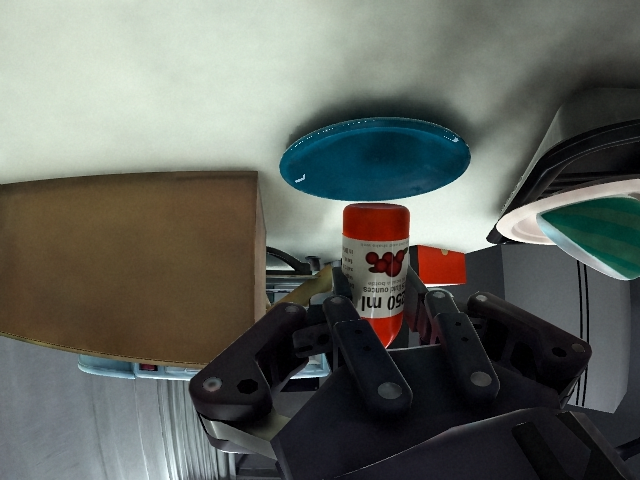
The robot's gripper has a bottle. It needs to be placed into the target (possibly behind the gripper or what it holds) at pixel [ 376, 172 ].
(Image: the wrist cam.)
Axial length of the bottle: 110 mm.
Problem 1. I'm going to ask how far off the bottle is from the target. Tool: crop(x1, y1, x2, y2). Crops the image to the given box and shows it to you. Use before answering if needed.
crop(160, 40, 500, 380)
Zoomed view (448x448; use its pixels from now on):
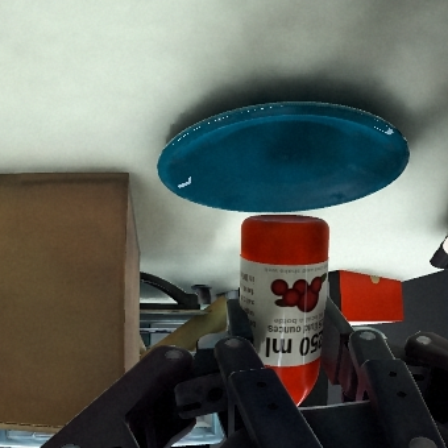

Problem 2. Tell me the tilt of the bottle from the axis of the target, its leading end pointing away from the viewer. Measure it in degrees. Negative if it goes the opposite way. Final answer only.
-23.0

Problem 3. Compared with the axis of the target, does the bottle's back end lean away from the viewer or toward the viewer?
Away

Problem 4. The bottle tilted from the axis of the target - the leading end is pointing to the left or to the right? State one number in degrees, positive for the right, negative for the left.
+5.0
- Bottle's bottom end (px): (285, 217)
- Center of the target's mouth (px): (284, 175)
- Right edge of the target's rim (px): (394, 169)
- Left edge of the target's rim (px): (175, 184)
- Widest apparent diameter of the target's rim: 226 px
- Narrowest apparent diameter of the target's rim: 93 px
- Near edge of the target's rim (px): (279, 116)
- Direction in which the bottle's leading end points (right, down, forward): [0.00, -0.98, -0.22]
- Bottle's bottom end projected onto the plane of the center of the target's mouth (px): (282, 174)
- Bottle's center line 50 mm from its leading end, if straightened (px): (291, 352)
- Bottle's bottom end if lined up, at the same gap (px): (287, 217)
